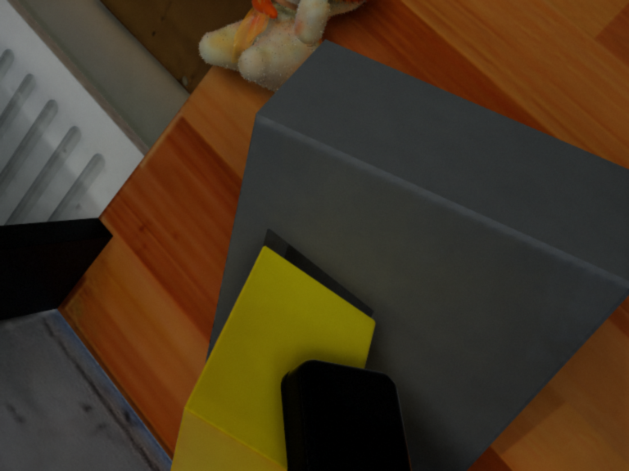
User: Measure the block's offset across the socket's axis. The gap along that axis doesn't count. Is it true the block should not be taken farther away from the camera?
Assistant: No
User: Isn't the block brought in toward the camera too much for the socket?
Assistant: Yes
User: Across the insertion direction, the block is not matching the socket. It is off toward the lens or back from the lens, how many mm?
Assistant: Toward the lens, 2 mm.
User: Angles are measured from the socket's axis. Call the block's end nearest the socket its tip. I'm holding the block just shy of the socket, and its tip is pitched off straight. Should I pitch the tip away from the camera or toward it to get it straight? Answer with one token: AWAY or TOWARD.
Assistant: TOWARD
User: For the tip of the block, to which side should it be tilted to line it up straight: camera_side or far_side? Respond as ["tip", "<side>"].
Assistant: ["tip", "camera_side"]
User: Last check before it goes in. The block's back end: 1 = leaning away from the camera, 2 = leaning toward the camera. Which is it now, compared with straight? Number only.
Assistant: 2
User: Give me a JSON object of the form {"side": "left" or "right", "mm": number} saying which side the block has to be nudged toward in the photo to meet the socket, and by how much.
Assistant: {"side": "left", "mm": 1}
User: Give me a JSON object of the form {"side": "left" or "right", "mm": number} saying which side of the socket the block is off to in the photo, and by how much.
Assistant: {"side": "right", "mm": 1}
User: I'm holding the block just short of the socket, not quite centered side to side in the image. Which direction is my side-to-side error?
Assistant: Rightward.
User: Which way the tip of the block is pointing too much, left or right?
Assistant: It points too much to the left.
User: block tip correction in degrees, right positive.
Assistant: 6.8
